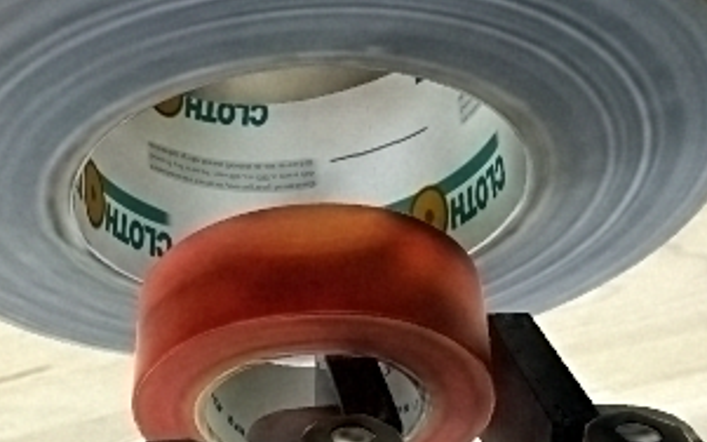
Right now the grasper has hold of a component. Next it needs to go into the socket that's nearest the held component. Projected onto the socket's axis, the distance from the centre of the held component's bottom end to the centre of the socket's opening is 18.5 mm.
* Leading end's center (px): (309, 310)
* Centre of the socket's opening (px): (299, 206)
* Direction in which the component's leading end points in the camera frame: [-0.01, -0.78, 0.62]
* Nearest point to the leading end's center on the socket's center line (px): (307, 308)
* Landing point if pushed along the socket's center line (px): (301, 209)
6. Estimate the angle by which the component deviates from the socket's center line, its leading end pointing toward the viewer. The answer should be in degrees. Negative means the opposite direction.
-10
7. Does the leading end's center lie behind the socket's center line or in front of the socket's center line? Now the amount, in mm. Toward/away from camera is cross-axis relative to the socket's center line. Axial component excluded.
Behind, 0.9 mm
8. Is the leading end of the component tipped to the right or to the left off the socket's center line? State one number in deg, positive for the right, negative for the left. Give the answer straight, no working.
1
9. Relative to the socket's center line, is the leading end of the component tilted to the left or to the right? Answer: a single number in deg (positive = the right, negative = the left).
1
